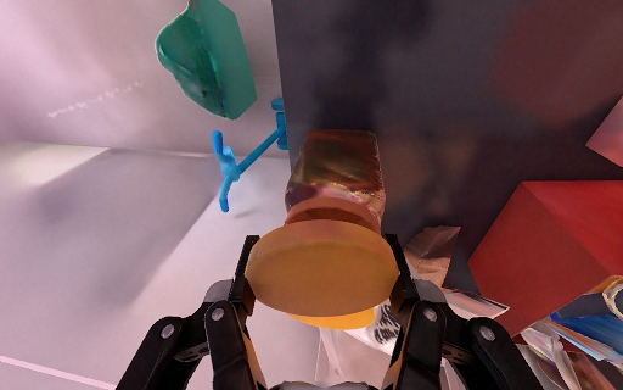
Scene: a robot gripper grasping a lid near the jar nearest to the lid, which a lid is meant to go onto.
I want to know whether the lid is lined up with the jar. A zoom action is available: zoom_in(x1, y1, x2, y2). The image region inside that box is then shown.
zoom_in(170, 90, 450, 370)
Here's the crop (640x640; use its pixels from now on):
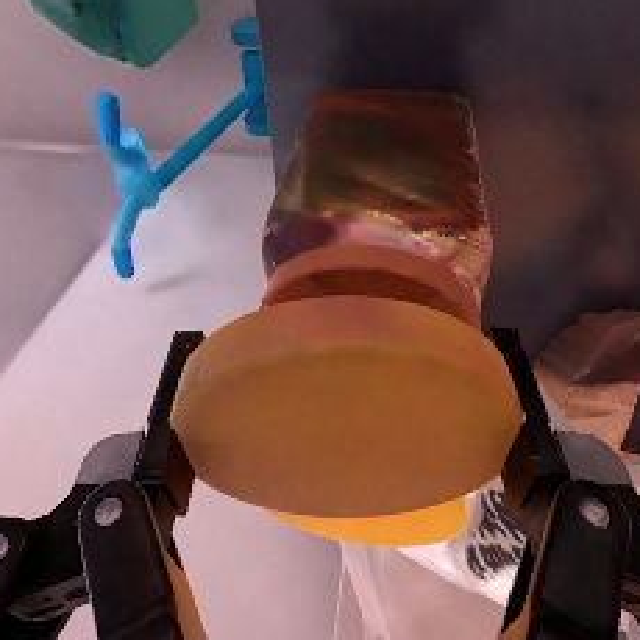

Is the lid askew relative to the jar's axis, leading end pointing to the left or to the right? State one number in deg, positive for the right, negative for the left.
-9

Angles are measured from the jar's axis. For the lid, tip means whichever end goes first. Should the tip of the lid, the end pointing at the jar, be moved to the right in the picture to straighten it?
Yes

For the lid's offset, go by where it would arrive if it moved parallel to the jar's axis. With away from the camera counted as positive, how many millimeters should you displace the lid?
22.4 mm

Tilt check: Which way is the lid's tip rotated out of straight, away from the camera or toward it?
The tip is rotated 2° away from the camera.
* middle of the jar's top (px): (365, 344)
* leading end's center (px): (344, 406)
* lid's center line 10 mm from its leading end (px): (345, 447)
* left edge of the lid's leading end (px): (181, 402)
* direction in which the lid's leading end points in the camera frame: [0.01, -0.64, 0.77]
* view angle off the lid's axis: 60°
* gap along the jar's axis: 35.0 mm
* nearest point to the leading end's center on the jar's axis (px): (352, 449)
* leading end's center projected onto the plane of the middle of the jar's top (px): (359, 298)
